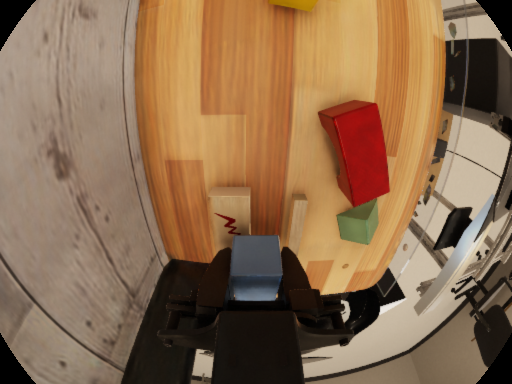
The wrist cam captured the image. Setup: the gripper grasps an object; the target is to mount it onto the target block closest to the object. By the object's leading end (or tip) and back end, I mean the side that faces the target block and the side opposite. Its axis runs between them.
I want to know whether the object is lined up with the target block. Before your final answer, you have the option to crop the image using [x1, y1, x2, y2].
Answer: [160, 180, 310, 330]
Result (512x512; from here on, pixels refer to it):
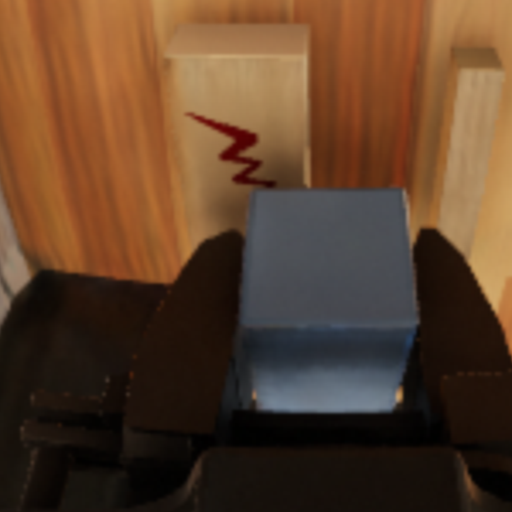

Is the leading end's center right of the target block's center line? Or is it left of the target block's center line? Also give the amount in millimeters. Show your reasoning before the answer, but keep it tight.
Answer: Leading end at (325, 264), target block at (242, 177)
Gap along the axis ≈ 10.9 mm
Pushed straight on, it lands at (325, 231)
Its miss has a component of 86.9 px right
Scale that way ≈ 4.48 px/mm
Offset = 86.9 / 4.48 = 19.4 mm
Answer: right, 19.4 mm

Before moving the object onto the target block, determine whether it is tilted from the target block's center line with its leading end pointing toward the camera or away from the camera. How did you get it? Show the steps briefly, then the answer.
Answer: If it were straight, the object would be seen about 46° from end-on
It's seen about 60° from end-on
Its back end leans 60 - 46 = 14° away from the camera, so its leading end points toward the camera
Answer: toward

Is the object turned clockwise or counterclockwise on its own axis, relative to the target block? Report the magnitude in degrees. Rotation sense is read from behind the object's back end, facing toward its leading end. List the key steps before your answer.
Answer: Across its leading end, its midline runs from (257, 263) to (393, 264)
Matched to the target block, that would run from (257, 263) to (393, 264)
So it's rolled about 0°
Answer: 0°

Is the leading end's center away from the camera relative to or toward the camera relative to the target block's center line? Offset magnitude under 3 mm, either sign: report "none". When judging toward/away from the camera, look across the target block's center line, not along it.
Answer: away

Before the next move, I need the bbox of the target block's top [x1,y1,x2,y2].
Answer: [161, 55, 310, 273]

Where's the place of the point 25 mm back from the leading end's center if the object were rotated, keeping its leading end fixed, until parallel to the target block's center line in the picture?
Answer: (324, 355)
